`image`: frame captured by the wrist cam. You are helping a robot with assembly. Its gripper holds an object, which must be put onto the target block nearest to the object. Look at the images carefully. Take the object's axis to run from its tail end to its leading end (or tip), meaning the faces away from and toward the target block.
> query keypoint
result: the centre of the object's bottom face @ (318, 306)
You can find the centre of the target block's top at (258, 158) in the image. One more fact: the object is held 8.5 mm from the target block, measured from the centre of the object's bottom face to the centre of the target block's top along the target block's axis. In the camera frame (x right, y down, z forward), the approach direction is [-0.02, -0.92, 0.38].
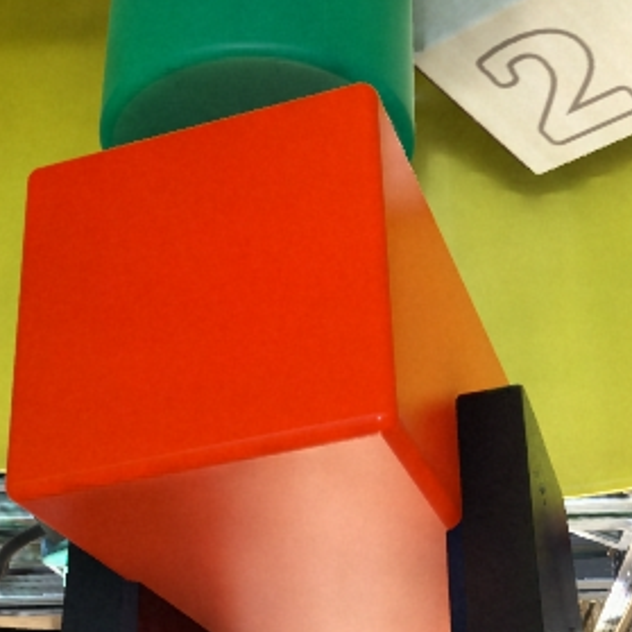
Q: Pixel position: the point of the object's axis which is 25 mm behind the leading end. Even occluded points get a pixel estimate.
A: (330, 549)
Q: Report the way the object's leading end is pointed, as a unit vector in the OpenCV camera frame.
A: [-0.06, -0.91, 0.42]
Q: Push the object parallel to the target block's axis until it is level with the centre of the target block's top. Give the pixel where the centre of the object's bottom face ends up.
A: (318, 230)
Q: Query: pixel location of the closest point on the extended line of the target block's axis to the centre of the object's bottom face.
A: (256, 238)
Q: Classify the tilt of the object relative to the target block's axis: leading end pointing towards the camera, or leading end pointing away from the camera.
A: away
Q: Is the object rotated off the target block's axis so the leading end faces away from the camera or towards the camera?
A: away
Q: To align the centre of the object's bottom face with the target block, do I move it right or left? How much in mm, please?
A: left, 5.7 mm
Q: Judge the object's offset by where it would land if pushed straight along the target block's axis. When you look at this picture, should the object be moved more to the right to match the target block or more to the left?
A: left
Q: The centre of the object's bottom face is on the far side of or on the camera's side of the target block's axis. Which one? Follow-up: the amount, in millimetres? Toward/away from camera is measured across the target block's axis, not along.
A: far side, 11.7 mm
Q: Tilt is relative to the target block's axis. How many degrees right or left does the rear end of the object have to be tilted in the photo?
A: 2.4° left.
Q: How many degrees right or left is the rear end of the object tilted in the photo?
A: 2.4° right.
